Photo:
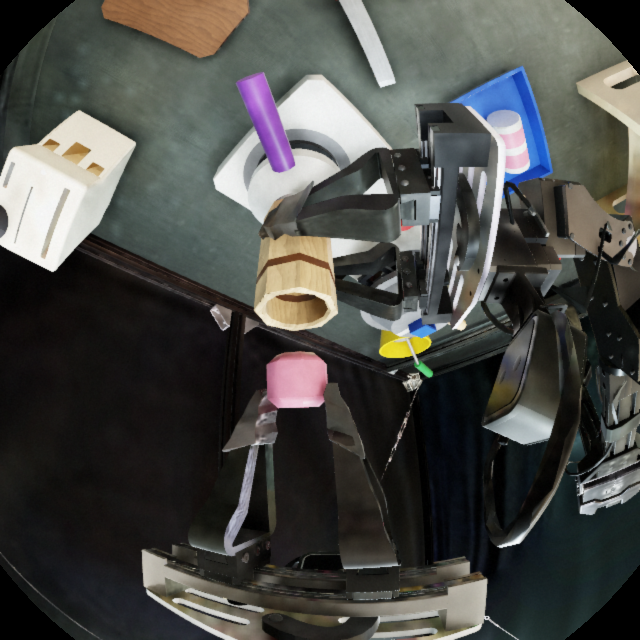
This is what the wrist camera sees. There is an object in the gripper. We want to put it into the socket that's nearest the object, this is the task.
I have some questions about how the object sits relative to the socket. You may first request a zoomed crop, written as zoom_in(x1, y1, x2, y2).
zoom_in(150, 250, 360, 460)
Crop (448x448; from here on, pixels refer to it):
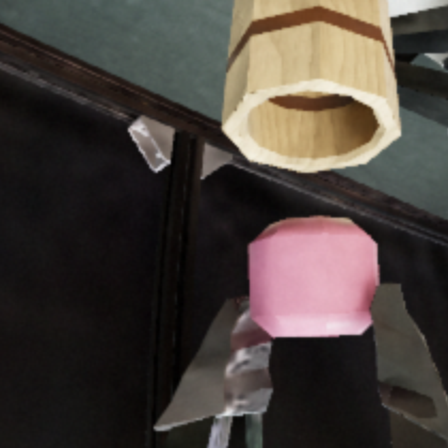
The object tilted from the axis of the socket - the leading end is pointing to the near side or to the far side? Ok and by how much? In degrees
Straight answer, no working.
Near side, 11.5°
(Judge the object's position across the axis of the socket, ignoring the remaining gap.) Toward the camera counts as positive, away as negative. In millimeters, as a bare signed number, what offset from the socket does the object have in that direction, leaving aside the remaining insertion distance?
2.9
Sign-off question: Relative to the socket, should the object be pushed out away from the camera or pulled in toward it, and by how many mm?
Out away from the camera, 2.9 mm
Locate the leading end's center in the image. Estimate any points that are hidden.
(313, 225)
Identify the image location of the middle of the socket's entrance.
(311, 132)
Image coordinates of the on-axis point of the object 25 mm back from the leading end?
(317, 336)
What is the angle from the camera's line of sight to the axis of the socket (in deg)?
58.9°
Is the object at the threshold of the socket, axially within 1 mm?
No
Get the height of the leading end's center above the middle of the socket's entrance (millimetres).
26.1 mm
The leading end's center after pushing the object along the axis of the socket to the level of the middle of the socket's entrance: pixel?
(312, 126)
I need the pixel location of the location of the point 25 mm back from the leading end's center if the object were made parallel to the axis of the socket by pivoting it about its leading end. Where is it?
(315, 333)
